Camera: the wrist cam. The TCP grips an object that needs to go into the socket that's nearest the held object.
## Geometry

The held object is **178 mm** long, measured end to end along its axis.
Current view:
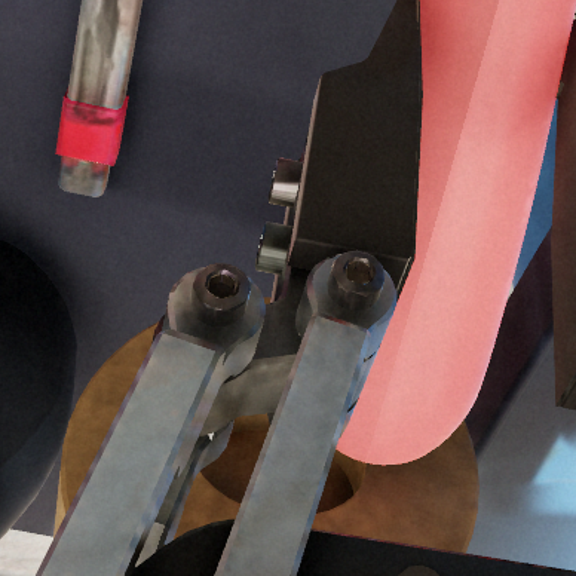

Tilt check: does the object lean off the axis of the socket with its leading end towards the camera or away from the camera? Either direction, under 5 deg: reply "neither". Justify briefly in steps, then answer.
If it were straight, the object would be seen about 38° from end-on
It's seen about 47° from end-on
Its tail end leans 47 - 38 = 9° away from the camera, so its leading end points towards the camera
Answer: towards
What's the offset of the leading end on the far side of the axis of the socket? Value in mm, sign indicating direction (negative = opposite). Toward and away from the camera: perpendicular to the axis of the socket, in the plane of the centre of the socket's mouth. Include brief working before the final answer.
Leading end at [370, 438], socket at [279, 452]
Gap along the axis ≈ 10.6 mm
Pushed straight in, it lands at [358, 475]
Its miss has a component of 1.2 px towards the camera
Scale that way ≈ 4.85 px/mm
Offset = 1.2 / 4.85 = 0.2 mm
Answer: -0.2
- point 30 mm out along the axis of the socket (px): [308, 338]
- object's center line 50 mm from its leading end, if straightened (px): [436, 228]
